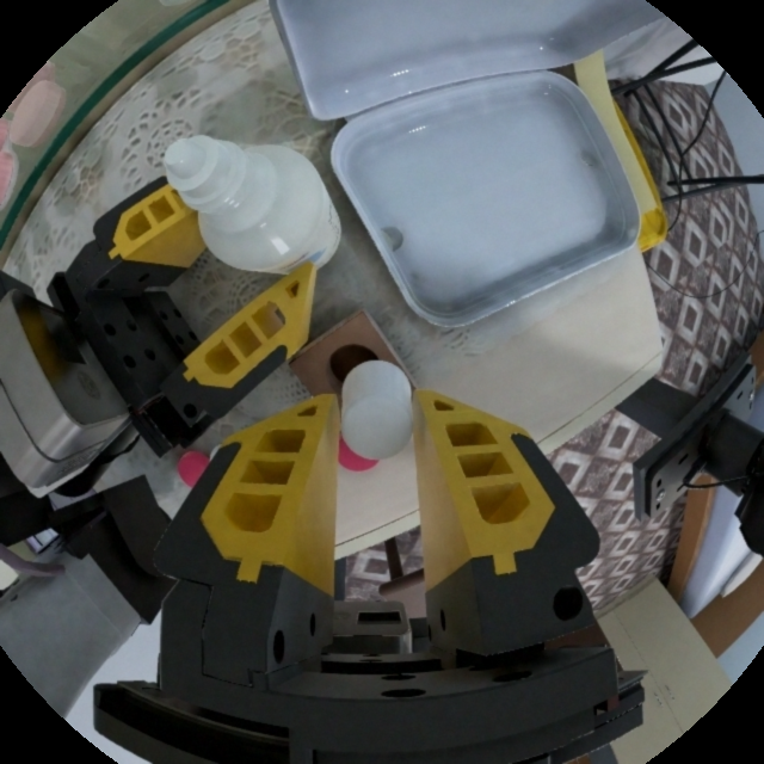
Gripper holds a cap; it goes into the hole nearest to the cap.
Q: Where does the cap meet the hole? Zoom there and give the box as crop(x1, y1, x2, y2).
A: crop(280, 300, 440, 460)
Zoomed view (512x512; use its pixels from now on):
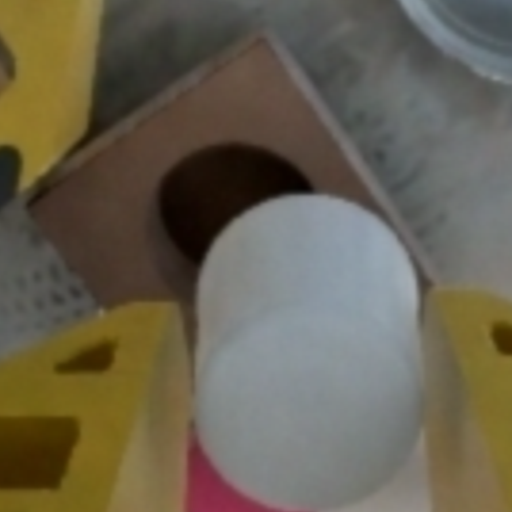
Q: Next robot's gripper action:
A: Shift the cap 9.5 mm left and 1.0 mm to the far side. Then push it straight in.
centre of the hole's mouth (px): (234, 231)
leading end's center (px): (307, 301)
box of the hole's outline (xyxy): [144, 143, 324, 315]
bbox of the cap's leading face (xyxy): [197, 193, 416, 401]
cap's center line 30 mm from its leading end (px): (309, 416)
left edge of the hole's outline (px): (144, 228)
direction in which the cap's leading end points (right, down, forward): [-0.02, -0.29, 0.96]
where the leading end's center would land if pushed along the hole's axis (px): (301, 227)
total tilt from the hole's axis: 1.6 deg
